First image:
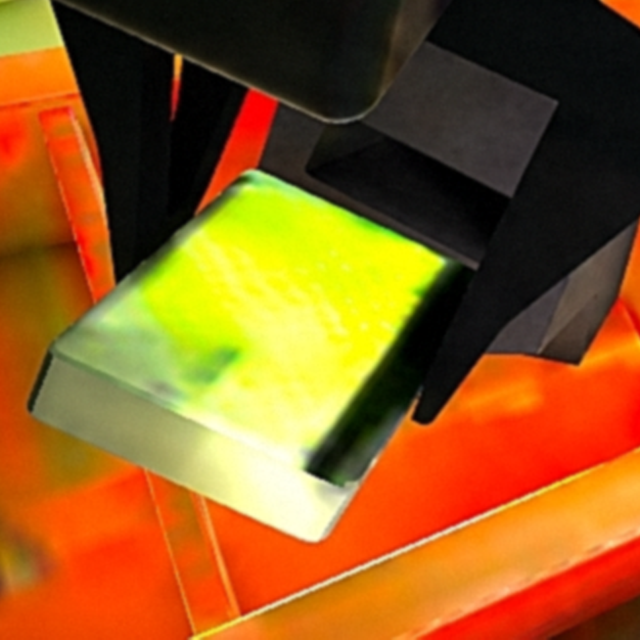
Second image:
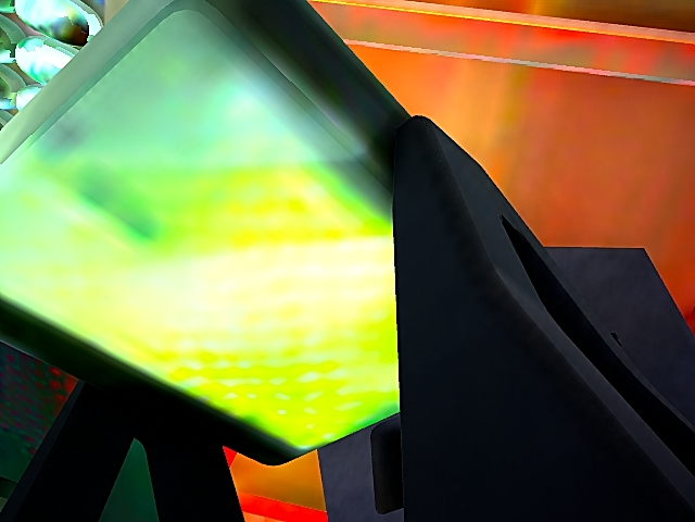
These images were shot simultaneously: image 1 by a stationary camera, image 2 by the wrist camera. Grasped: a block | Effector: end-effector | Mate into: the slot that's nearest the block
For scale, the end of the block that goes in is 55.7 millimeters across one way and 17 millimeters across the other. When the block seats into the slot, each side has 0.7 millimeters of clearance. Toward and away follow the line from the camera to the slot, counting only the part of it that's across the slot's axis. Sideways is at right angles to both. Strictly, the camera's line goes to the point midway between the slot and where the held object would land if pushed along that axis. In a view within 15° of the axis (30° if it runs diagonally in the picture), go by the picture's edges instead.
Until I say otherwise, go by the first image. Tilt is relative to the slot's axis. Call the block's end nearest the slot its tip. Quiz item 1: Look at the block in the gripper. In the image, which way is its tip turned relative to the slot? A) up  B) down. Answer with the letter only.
A
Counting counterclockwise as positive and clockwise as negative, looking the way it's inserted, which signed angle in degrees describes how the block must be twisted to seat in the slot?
2°
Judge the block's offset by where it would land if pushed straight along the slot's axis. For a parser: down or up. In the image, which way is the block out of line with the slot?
down
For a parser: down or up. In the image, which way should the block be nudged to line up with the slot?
up
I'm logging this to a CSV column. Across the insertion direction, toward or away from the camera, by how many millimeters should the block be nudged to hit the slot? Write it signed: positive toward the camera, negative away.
-0.8
